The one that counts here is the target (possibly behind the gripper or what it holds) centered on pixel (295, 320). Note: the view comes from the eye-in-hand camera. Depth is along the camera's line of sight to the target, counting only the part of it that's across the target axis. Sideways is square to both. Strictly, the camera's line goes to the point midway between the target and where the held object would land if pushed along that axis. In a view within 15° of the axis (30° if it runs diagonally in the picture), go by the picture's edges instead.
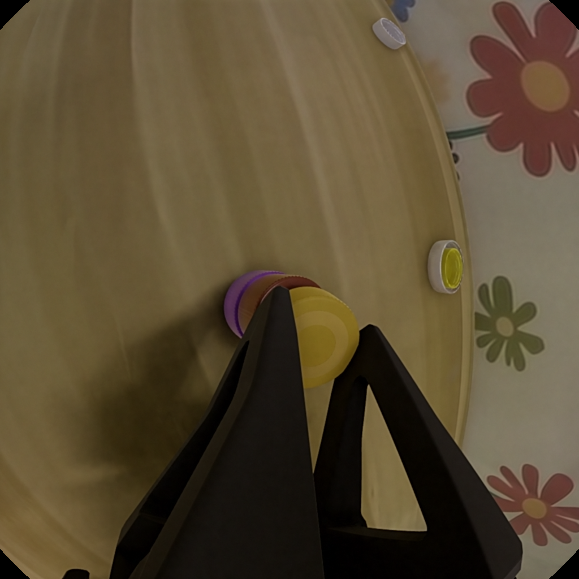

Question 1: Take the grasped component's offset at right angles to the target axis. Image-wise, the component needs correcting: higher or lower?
Higher

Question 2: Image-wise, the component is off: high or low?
Low

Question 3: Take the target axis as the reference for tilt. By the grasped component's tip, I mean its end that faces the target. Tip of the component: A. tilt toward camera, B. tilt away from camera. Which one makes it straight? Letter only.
A

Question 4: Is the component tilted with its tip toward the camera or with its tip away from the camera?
It's tilted 8° with its tip away from the camera.

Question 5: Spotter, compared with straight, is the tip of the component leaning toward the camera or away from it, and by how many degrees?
Away from the camera, 8°

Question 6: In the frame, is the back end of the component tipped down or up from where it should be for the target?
down

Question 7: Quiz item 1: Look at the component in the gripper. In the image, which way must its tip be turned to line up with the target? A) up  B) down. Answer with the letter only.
B
